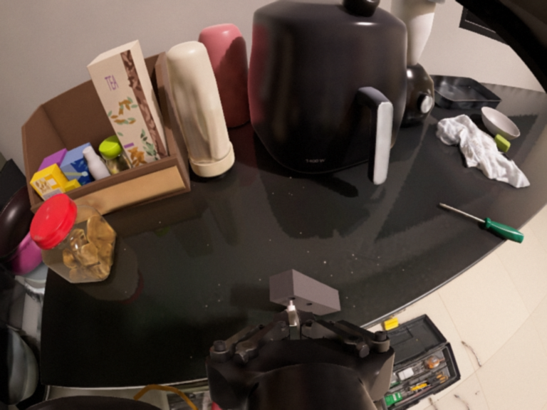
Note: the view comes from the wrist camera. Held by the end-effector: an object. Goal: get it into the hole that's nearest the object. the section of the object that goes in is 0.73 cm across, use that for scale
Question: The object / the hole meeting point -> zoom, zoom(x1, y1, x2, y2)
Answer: zoom(230, 250, 330, 350)
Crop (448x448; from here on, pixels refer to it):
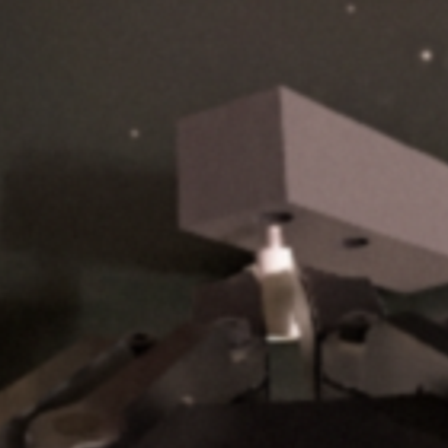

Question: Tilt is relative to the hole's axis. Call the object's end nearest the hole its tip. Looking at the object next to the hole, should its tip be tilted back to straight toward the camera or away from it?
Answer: Its tip should be tilted back away from the camera.

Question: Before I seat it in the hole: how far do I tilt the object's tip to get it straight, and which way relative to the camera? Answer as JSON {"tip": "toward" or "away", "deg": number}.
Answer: {"tip": "away", "deg": 9}
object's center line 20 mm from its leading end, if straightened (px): [276, 319]
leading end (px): [272, 225]
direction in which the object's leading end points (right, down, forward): [-0.03, -0.87, 0.50]
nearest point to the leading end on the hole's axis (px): [273, 225]

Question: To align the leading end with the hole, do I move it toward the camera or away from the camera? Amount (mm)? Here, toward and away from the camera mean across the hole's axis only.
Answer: Hard to tell from this view: somewhere between 3 mm toward and 7 mm away. I'd look again from closer, or from another side.
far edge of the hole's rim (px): [273, 224]
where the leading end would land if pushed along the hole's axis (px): [271, 218]
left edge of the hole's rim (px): [252, 219]
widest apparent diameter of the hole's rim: 42 px
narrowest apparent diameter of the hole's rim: 12 px
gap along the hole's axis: 2 mm
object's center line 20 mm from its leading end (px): [276, 321]
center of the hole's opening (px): [273, 218]

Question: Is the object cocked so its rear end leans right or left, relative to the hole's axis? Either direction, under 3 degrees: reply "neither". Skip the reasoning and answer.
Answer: neither
